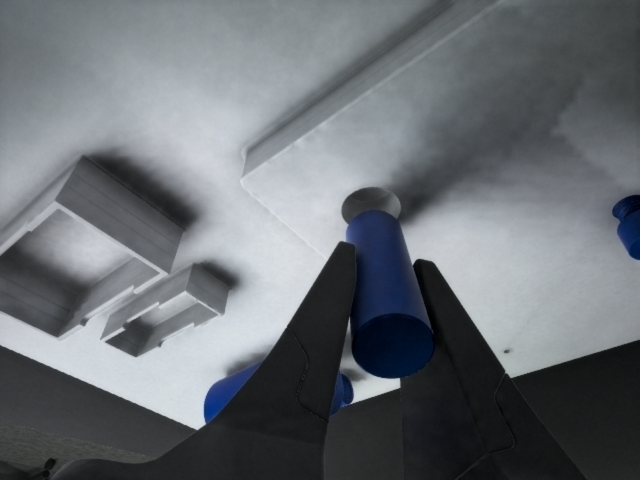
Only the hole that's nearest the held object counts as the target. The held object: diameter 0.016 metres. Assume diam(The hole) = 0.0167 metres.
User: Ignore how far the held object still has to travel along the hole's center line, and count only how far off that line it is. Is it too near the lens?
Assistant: No
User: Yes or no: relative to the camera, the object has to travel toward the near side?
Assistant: Yes
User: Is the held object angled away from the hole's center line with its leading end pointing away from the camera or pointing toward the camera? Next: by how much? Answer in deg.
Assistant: 18° away
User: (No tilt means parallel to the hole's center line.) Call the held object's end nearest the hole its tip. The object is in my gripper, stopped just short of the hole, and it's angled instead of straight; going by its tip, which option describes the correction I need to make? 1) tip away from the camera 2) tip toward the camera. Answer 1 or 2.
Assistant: 2
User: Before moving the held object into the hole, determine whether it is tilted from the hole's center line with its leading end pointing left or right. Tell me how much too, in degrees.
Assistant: 2° left
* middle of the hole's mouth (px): [371, 210]
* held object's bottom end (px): [373, 235]
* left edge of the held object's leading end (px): [345, 237]
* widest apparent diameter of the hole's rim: 58 px
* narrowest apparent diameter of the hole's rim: 43 px
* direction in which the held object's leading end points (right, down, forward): [0.03, -0.45, 0.89]
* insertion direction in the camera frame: [0.02, -0.71, 0.70]
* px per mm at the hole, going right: 3.5
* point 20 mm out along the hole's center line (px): [375, 262]
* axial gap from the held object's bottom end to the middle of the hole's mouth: 6.1 mm
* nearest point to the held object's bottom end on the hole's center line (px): [372, 225]
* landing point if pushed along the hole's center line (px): [372, 220]
